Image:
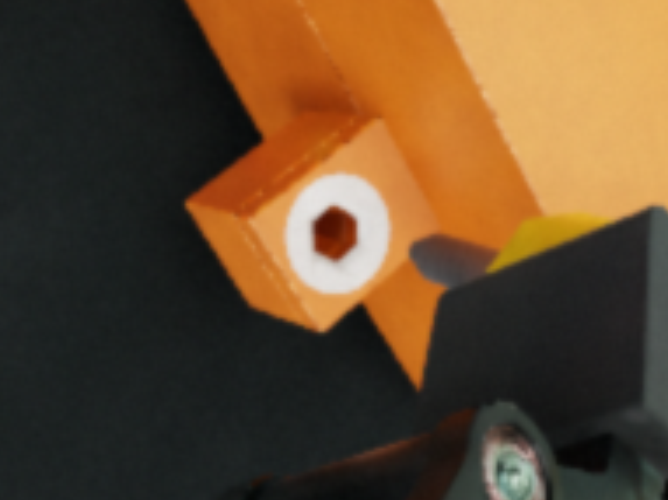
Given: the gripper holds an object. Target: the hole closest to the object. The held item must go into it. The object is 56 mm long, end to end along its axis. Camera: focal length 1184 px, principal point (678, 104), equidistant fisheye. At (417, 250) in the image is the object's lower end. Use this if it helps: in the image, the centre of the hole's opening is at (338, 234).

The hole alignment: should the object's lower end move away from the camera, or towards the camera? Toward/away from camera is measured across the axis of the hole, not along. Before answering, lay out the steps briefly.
Leading end at (417, 250), hole at (338, 234)
Gap along the axis ≈ 27.7 mm
Pushed straight in, it lands at (293, 222)
Its miss has a component of 46.9 px towards the camera
Scale that way ≈ 7.06 px/mm
Offset = 46.9 / 7.06 = 6.6 mm
So: Away
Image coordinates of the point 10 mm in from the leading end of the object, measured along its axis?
(470, 268)
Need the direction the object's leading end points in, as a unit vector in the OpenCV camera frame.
[-0.68, -0.07, 0.73]
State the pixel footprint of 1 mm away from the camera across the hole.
6.9
